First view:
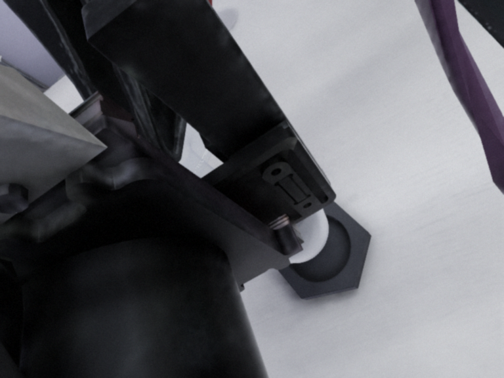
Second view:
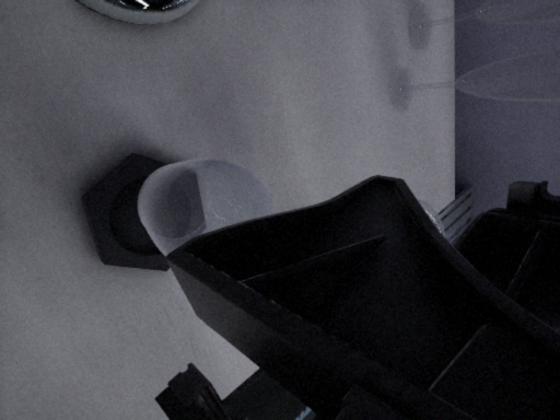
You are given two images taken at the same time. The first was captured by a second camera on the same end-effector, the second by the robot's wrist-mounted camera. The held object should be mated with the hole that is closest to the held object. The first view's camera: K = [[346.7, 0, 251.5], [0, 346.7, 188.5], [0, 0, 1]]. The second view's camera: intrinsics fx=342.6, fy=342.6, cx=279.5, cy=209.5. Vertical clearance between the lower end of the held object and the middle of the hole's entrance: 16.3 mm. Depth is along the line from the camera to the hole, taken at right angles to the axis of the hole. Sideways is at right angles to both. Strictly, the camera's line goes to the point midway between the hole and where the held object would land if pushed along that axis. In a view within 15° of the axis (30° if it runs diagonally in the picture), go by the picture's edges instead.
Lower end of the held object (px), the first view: [297, 230]
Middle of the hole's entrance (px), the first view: [316, 246]
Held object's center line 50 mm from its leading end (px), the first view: [276, 217]
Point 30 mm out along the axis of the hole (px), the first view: [305, 240]
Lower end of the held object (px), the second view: [177, 202]
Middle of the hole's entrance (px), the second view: [153, 216]
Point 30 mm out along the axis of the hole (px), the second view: [168, 224]
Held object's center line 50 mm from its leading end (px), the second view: [207, 215]
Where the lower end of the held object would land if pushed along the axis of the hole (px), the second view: [169, 199]
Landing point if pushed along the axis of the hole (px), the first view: [303, 234]
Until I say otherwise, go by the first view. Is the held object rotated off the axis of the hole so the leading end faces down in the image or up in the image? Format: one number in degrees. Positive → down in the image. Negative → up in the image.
0
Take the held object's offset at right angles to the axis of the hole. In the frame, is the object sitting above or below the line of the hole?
Above
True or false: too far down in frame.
False
